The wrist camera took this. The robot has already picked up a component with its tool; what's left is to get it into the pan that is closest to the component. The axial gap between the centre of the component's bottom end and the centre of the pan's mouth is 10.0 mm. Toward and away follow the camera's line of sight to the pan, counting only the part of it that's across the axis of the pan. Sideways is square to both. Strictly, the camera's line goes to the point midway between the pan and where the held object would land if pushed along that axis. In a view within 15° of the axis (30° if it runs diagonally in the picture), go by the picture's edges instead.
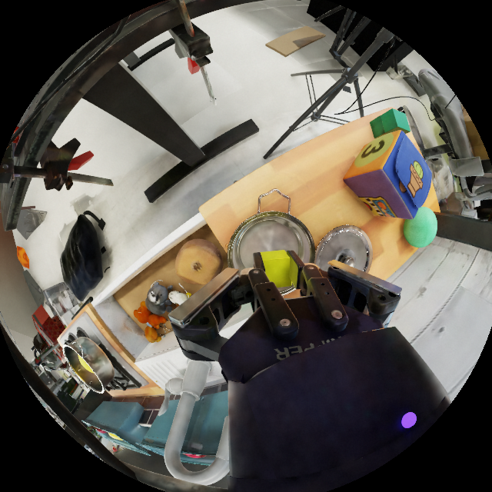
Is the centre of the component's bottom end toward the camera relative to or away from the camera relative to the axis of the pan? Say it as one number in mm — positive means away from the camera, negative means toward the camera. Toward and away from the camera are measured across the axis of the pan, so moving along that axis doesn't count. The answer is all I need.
4
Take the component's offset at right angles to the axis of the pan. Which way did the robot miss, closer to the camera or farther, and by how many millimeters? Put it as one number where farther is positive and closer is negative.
+4 mm
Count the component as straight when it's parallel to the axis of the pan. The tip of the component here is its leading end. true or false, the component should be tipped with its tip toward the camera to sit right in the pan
false
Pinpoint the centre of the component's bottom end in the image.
(271, 264)
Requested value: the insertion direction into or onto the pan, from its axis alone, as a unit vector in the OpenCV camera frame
[0.02, -0.19, 0.98]
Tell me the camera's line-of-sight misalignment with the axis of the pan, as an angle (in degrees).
16
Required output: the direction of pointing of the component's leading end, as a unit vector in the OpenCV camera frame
[-0.03, -0.25, 0.97]
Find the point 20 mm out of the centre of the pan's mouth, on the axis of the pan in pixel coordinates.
(275, 262)
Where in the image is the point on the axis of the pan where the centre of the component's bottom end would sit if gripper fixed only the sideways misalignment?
(273, 259)
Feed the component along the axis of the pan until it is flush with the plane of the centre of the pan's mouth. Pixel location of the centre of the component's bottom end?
(270, 261)
